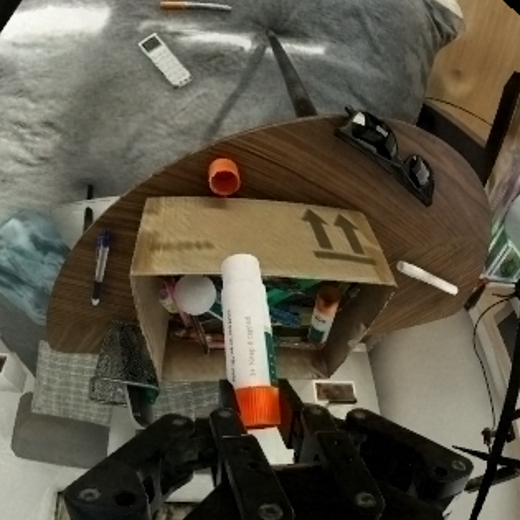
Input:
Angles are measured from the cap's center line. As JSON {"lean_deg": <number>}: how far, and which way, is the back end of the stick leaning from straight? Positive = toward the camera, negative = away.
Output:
{"lean_deg": -9}

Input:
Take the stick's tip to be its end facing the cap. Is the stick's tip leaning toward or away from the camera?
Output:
It's leaning toward the camera.

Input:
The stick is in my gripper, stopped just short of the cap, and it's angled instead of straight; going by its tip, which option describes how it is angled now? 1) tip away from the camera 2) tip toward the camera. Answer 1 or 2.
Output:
2

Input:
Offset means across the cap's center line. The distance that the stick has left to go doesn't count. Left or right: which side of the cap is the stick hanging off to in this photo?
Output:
right
